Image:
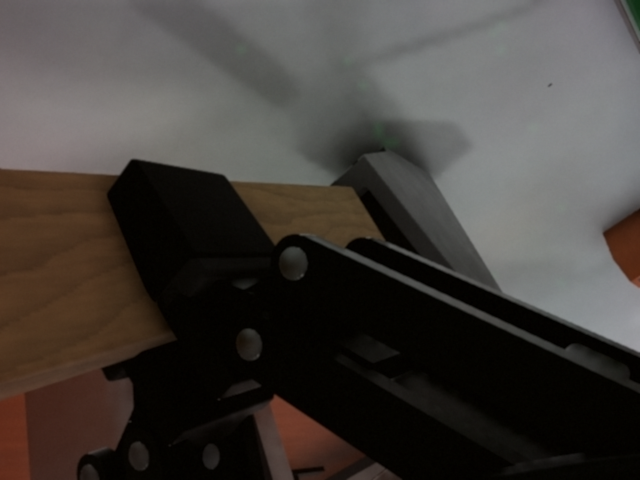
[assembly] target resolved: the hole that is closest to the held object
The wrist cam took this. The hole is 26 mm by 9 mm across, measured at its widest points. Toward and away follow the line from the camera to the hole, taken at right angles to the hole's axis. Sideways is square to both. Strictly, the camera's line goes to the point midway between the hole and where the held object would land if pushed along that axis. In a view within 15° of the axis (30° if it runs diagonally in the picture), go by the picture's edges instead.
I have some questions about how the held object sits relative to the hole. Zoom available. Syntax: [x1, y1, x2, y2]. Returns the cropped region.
[260, 90, 490, 320]
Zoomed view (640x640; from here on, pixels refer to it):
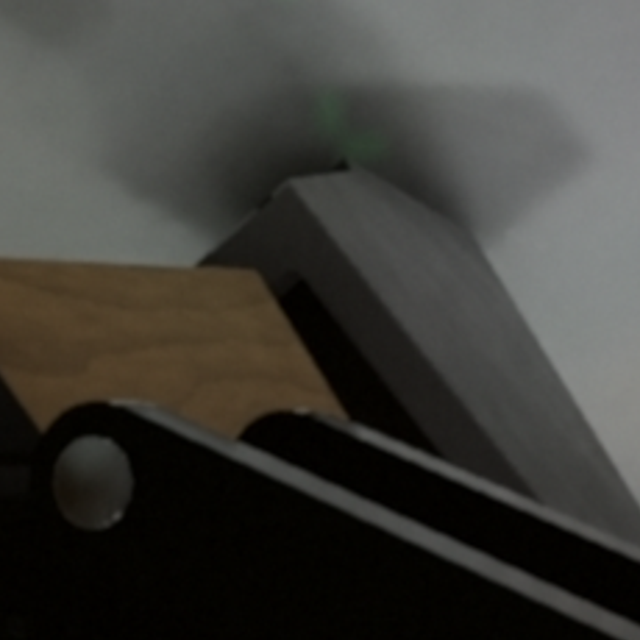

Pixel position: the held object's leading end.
(292, 393)

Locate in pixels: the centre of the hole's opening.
(339, 393)

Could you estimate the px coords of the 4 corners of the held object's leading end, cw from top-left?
(200, 308), (255, 266), (389, 483), (330, 521)

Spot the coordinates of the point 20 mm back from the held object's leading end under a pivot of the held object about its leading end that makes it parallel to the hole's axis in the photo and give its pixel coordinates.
(209, 434)

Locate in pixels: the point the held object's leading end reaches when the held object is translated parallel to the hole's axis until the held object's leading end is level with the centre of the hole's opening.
(333, 373)

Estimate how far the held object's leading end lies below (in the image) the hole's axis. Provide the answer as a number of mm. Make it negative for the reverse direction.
-2

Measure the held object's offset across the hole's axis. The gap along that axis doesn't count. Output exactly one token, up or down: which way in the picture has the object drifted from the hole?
up

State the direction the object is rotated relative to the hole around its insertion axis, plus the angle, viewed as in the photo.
clockwise, 4°
